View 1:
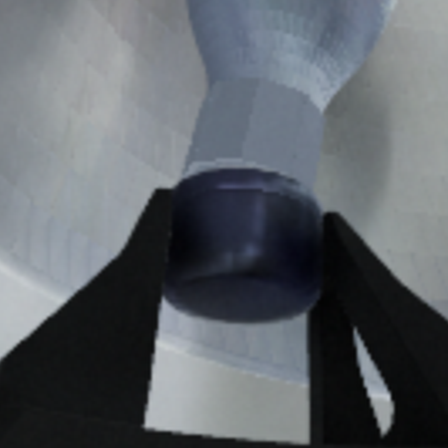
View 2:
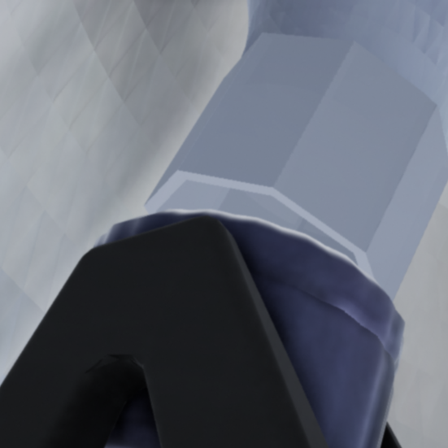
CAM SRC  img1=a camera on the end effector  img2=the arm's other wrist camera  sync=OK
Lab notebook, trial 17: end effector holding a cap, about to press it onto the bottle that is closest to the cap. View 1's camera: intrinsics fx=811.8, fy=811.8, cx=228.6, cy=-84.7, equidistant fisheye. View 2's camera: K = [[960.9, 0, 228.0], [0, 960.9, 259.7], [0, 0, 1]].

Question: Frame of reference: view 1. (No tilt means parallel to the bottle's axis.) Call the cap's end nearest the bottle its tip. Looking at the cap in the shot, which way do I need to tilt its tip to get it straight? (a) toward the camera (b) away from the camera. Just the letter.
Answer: a
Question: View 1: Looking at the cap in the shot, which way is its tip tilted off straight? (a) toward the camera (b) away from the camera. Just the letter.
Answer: b
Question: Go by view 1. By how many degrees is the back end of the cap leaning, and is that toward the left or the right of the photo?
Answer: 8°, toward the right.
